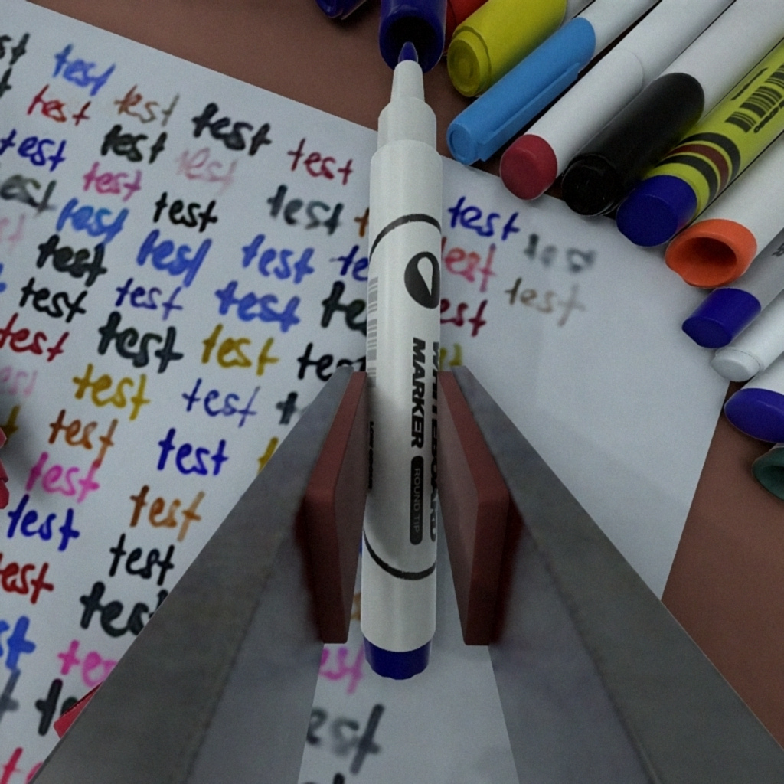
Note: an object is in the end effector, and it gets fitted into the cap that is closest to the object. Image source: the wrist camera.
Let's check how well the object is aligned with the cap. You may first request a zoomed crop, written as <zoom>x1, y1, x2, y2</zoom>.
<zoom>310, 0, 520, 210</zoom>
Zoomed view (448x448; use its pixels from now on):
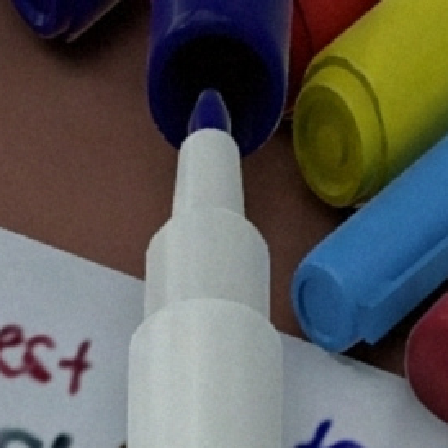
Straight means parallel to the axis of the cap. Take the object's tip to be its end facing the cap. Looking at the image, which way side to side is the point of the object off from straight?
Left
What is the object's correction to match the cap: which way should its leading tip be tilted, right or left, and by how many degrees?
Right, 3 degrees
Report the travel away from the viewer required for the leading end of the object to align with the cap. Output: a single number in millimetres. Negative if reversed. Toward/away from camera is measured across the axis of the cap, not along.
10
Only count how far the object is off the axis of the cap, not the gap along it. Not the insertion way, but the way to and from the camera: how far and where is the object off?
10 mm too close to the camera
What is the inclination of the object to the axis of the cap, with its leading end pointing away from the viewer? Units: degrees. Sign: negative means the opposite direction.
-1
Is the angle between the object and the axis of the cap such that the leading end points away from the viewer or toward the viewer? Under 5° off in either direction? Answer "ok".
ok
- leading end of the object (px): (210, 91)
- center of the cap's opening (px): (215, 99)
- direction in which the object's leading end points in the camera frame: [0.02, -1.00, 0.00]
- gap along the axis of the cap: 9 mm
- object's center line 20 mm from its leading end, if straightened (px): (195, 281)
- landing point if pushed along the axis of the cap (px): (217, 4)
